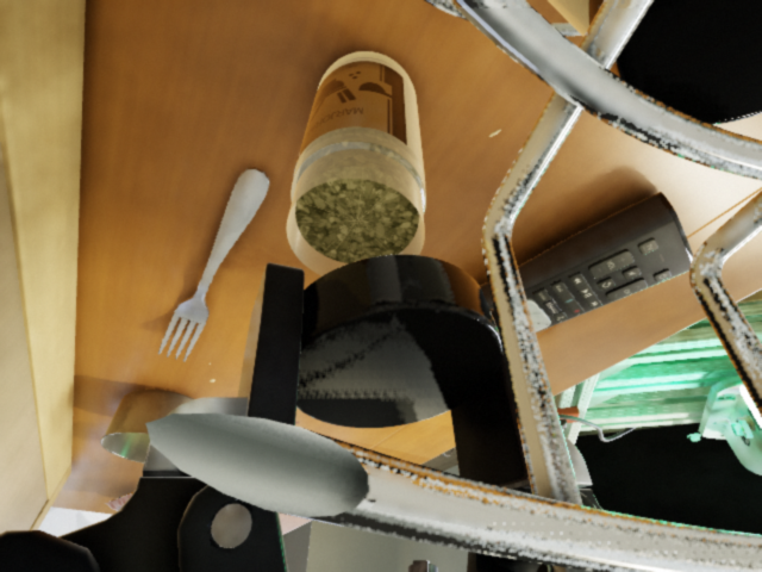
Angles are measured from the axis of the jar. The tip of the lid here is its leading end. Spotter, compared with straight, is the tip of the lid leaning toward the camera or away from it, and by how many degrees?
Away from the camera, 2°

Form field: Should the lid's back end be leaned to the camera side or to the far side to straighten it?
The back end should be leaned 2° to the far side.

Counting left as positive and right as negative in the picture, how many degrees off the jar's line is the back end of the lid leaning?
-8°

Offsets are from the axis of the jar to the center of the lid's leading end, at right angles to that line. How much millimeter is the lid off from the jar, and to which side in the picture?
9 mm to the right

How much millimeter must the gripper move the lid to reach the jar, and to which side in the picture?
9 mm to the left

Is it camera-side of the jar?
Yes.

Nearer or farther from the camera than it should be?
nearer
